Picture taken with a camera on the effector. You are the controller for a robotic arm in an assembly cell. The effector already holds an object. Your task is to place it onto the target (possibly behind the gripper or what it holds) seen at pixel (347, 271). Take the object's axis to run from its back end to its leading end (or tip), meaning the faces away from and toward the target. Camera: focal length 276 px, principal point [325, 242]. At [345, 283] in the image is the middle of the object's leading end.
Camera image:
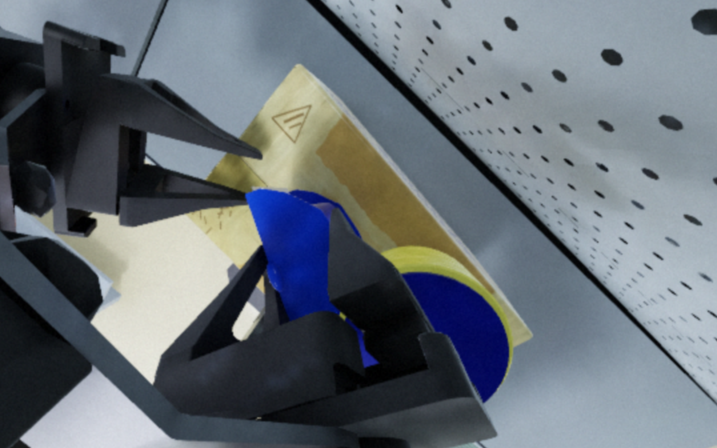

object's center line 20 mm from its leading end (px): [340, 292]
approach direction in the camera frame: [0.20, -0.35, 0.92]
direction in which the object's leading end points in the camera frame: [0.22, -0.18, 0.96]
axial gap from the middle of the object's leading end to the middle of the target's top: 18 mm
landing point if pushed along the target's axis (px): [348, 272]
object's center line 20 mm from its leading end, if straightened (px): [341, 297]
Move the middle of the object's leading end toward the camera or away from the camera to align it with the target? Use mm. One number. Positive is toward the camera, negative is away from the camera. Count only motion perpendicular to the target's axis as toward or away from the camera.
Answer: 0
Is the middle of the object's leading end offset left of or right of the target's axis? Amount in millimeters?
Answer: 1 mm right
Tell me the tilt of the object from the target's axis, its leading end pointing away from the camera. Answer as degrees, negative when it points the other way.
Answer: 9
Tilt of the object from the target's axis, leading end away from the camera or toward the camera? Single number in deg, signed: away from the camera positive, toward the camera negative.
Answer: 9
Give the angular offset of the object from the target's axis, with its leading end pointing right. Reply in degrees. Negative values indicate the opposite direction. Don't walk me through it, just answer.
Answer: 4
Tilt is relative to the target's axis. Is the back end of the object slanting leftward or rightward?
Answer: It slants leftward.
